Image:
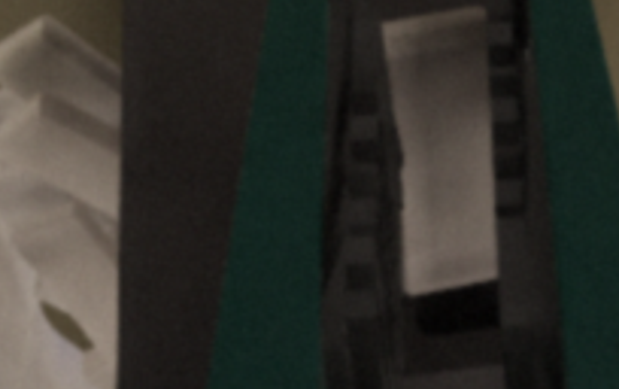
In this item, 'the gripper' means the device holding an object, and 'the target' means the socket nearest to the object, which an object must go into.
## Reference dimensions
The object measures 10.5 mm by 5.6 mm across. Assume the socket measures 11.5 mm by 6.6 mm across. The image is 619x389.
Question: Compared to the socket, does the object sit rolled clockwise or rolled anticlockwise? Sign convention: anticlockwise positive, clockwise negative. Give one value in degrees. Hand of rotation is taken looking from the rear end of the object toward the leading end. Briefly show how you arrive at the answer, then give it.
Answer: Across its leading end, its midline runs from (399, 281) to (500, 261)
Matched to the socket, that would run from (398, 277) to (501, 265)
So it's rolled about 7° anticlockwise
Answer: 7
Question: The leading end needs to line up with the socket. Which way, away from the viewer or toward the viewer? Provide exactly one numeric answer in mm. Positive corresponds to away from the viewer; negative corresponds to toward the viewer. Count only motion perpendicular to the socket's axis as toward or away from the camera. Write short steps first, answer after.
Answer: Leading end at (450, 271), socket at (471, 303)
Gap along the axis ≈ 1.3 mm
Pushed straight in, it lands at (451, 279)
Its miss has a component of 25.4 px away from the viewer
Scale that way ≈ 8.05 px/mm
Offset = 25.4 / 8.05 = 3.2 mm
Answer: -3.2
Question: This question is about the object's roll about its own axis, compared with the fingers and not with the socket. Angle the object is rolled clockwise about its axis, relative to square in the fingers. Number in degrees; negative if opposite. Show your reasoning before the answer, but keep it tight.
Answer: Across its leading end, its midline runs from (399, 281) to (500, 261)
Square in the fingers, that would run from (398, 274) to (502, 268)
So it's rolled about 11° anticlockwise
Answer: -11
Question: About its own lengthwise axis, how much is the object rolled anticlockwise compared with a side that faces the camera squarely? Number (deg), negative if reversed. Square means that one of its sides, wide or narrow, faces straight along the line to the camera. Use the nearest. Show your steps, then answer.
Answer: Across its leading end, its midline runs from (399, 281) to (500, 261)
Square to the camera, that would run from (398, 274) to (502, 267)
So it's rolled about 10° anticlockwise
Answer: 10
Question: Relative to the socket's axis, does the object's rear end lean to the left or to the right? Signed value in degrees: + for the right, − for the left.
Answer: 0
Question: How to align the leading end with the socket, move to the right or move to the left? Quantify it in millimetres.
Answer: 1.9 mm right
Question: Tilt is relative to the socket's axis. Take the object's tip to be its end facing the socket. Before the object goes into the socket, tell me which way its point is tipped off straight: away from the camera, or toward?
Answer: Toward
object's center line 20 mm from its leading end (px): (441, 127)
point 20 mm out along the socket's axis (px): (463, 176)
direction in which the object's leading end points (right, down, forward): [0.01, 0.75, 0.66]
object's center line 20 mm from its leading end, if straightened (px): (440, 142)
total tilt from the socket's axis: 6 degrees
